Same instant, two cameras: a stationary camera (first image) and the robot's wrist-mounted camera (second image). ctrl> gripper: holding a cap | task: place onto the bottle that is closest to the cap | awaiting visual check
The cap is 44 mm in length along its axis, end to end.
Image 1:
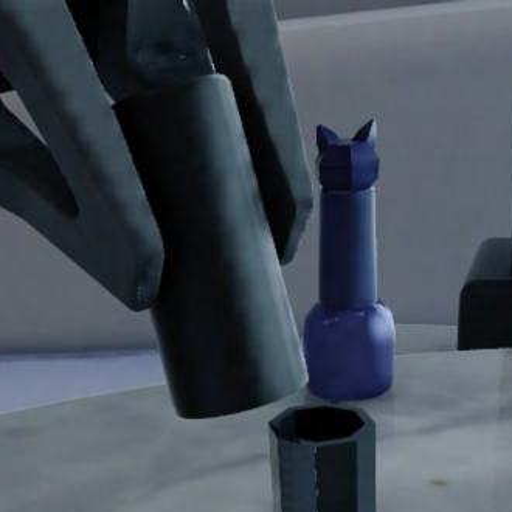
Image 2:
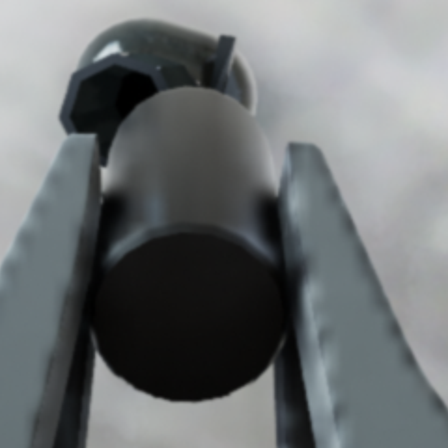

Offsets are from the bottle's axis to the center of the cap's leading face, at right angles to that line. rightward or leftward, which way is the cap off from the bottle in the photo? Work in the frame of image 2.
rightward
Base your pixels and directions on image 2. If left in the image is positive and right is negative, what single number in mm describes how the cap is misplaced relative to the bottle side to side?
-9.9 mm
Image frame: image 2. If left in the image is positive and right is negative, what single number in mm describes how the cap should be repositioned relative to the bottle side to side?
+9.9 mm
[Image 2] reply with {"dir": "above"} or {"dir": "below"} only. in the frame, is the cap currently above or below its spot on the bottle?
{"dir": "below"}
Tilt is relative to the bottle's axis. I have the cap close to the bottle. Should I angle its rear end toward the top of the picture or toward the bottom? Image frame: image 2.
Top
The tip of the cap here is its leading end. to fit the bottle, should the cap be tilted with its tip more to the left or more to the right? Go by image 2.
right
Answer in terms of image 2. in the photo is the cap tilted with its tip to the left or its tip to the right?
left
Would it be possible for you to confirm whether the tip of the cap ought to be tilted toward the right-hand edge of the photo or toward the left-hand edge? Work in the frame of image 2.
It ought to be tilted toward the right-hand edge.
